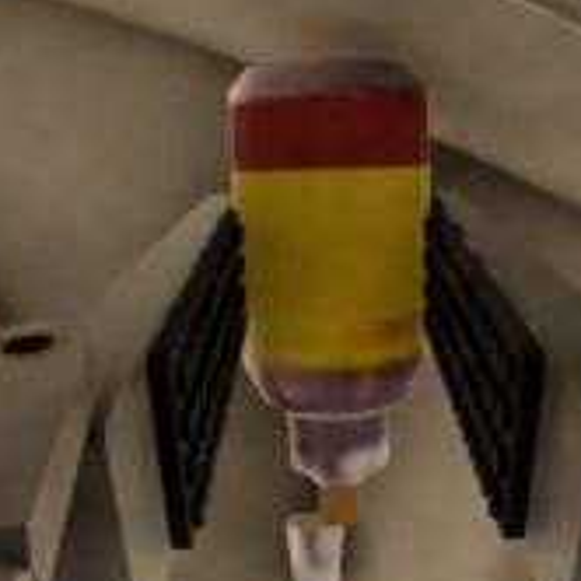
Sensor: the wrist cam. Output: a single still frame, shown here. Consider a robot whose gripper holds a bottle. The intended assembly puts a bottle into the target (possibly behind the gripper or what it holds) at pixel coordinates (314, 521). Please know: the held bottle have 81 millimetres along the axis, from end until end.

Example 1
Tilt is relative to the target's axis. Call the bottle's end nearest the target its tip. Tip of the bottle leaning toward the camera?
No
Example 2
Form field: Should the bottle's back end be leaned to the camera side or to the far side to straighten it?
The back end should be leaned 10° to the far side.
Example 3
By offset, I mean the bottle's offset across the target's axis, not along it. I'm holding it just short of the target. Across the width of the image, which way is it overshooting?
To the right.
